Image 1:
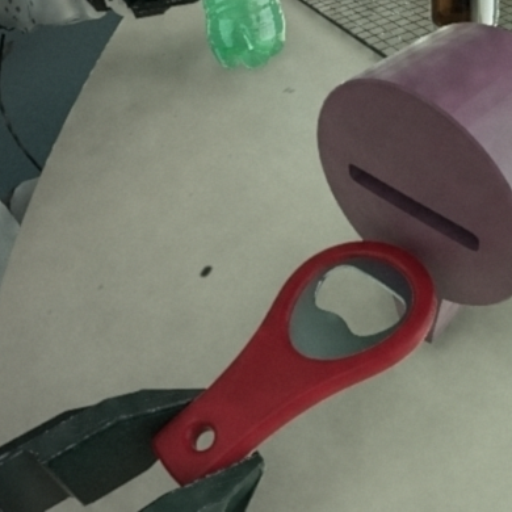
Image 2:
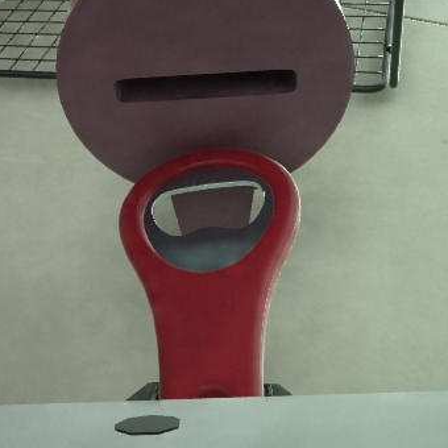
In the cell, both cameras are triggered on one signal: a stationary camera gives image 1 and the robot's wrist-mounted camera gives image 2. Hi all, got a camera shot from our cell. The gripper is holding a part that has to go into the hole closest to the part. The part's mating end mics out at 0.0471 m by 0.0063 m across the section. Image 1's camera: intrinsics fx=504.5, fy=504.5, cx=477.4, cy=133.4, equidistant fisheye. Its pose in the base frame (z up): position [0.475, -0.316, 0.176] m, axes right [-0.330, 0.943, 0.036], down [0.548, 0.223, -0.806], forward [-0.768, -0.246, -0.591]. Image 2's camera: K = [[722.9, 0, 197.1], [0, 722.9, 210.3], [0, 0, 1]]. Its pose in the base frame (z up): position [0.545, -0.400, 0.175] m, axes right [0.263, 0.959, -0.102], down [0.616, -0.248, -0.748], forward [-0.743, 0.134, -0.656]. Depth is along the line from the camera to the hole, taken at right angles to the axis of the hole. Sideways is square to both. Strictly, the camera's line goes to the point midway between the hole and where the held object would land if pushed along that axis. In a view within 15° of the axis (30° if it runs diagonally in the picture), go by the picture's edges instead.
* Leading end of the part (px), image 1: [407, 253]
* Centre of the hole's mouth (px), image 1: [408, 205]
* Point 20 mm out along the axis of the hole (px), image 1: [360, 247]
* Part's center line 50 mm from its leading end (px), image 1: [291, 361]
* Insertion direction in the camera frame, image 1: [0.55, -0.48, 0.68]
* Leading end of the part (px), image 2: [207, 154]
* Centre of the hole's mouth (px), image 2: [205, 86]
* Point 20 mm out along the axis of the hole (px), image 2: [207, 129]
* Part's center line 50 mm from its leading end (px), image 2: [209, 288]
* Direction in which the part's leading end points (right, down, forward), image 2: [0.00, -0.68, 0.73]
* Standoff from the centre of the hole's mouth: 0.8 mm
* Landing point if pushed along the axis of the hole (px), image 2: [207, 152]
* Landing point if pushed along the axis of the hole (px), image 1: [409, 252]
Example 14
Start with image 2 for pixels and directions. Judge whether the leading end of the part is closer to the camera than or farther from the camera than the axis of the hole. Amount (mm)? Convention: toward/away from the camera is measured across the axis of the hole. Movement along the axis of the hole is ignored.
Farther, 21.6 mm
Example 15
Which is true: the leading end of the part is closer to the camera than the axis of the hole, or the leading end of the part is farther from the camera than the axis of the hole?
Farther
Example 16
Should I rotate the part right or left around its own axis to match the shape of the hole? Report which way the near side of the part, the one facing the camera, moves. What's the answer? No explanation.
Right
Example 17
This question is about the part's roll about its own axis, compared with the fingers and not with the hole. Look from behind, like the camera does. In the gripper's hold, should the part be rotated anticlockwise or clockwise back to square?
It should be rotated clockwise by 6 degrees.
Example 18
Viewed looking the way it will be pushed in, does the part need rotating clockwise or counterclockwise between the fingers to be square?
clockwise
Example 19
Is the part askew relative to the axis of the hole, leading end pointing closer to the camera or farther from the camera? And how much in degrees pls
Closer, 2°
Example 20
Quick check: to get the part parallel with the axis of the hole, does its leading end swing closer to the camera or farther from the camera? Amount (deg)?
Farther, 2°
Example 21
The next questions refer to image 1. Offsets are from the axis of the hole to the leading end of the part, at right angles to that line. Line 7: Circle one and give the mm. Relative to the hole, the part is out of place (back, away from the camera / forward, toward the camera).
Back, away from the camera, 19.0 mm
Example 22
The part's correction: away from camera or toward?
Toward the camera.
